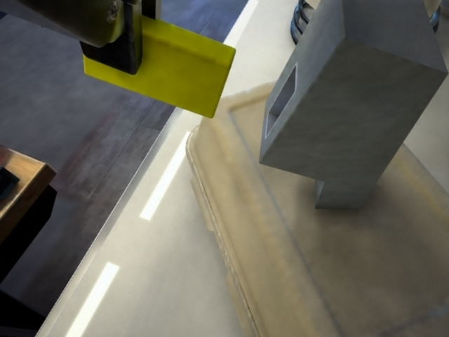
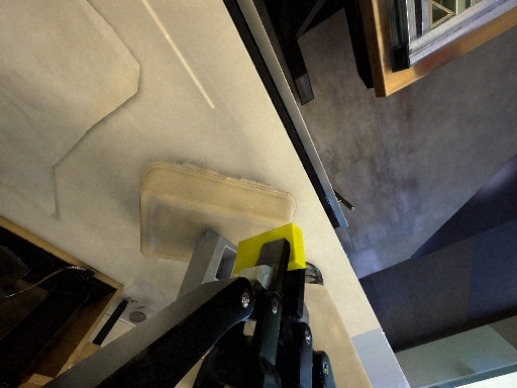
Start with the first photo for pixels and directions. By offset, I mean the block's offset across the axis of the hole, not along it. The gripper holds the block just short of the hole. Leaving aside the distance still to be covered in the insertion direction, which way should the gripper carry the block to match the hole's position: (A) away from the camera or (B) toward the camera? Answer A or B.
A

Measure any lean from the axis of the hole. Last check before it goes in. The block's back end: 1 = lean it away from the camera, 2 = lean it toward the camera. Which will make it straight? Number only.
2

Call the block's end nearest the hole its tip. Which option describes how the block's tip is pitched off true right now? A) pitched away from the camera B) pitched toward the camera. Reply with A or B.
B

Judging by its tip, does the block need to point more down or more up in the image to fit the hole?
up

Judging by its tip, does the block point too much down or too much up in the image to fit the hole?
down
